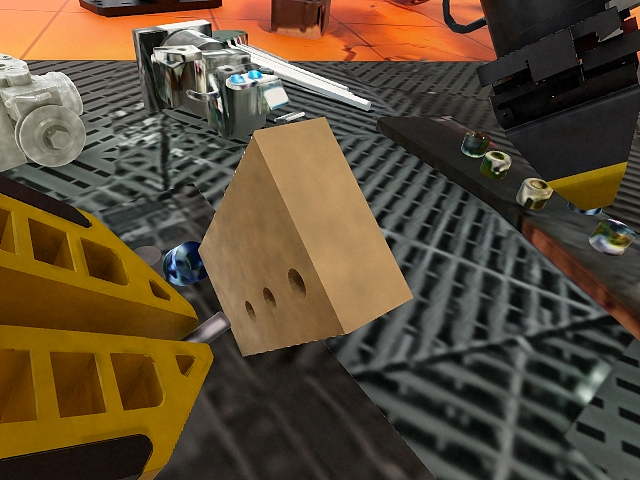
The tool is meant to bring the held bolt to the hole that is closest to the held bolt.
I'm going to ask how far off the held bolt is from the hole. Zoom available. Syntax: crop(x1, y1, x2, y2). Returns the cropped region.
crop(180, 270, 310, 400)
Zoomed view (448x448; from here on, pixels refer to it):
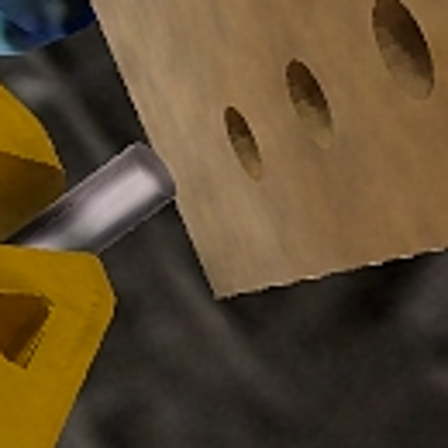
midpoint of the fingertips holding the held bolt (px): [57, 267]
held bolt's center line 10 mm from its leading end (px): [48, 247]

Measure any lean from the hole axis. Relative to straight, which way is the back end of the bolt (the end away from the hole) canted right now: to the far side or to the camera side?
Far side

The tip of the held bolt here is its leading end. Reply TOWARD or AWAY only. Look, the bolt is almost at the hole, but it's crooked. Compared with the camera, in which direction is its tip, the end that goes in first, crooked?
TOWARD
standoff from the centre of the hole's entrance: 14 mm
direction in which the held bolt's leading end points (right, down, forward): [0.81, -0.59, -0.03]

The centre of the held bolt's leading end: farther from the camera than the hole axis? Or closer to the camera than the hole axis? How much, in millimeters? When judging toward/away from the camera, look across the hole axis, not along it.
closer, 3 mm

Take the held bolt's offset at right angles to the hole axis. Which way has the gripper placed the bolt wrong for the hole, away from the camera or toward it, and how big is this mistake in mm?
Toward the camera, 3 mm.
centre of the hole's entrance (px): [309, 103]

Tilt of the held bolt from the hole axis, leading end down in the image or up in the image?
up
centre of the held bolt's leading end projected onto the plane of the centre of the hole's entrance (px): [318, 97]
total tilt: 34°
